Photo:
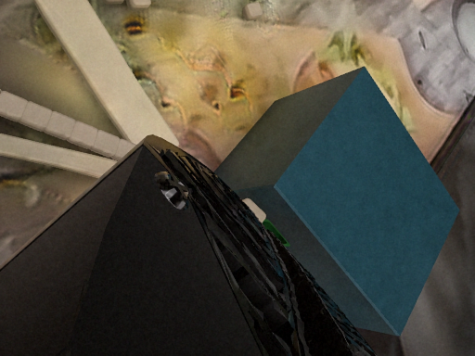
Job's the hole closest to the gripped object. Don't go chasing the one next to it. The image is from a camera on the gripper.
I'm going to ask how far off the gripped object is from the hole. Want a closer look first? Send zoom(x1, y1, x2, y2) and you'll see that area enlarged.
zoom(190, 130, 320, 260)
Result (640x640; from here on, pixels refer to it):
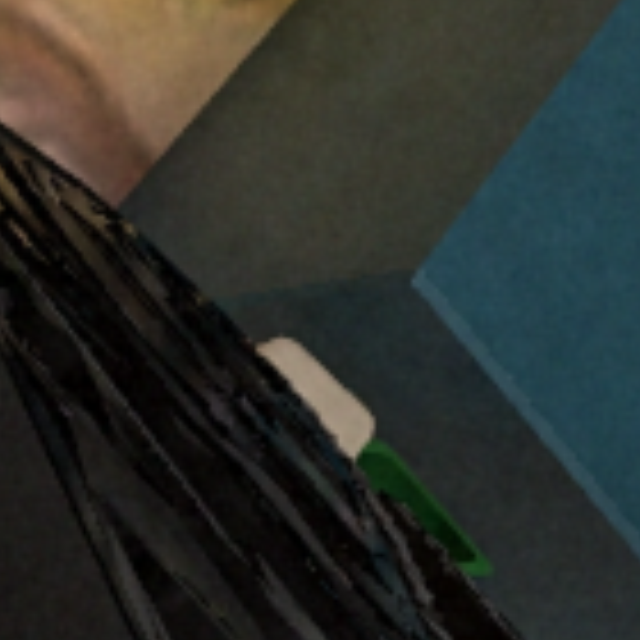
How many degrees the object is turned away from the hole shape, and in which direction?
11° counterclockwise
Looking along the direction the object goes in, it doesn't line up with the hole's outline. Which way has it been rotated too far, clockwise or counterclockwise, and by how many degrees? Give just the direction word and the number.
counterclockwise 11
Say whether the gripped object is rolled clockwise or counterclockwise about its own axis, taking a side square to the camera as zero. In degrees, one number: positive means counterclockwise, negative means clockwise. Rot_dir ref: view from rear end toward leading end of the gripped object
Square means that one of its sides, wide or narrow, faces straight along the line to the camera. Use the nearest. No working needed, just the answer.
-14
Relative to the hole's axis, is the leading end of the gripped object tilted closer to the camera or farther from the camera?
closer
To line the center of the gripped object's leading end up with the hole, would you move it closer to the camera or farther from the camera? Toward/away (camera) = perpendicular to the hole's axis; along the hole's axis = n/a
farther
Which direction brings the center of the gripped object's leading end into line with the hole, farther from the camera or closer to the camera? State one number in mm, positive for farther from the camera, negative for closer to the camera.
8.2
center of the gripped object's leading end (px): (321, 380)
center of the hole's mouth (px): (407, 508)
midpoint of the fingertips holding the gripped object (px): (221, 481)
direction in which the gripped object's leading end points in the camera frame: [0.59, -0.70, 0.41]
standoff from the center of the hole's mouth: 1.2 mm
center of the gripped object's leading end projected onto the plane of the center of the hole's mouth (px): (335, 362)
